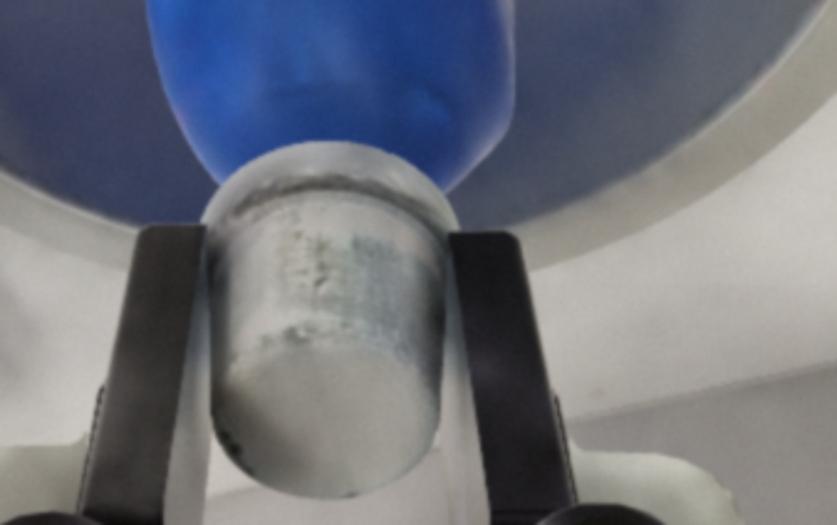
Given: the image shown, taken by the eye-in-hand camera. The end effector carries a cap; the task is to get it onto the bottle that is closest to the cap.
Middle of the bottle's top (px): [324, 147]
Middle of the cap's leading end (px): [329, 253]
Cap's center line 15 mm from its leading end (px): [326, 351]
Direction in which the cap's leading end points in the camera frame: [0.03, -0.60, 0.80]
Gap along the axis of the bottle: 17 mm
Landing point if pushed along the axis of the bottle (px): [332, 128]
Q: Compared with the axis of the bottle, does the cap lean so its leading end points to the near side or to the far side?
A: Far side
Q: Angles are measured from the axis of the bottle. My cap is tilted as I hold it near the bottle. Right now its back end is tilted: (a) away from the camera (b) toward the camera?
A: b
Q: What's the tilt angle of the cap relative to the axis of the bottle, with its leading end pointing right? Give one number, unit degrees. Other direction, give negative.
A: -0.1
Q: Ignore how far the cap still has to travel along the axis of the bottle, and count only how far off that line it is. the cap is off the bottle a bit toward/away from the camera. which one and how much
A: toward, 3 mm
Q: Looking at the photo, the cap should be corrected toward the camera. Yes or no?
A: No
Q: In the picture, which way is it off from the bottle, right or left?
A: right
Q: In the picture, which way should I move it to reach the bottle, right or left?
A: left
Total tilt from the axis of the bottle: 12.9°
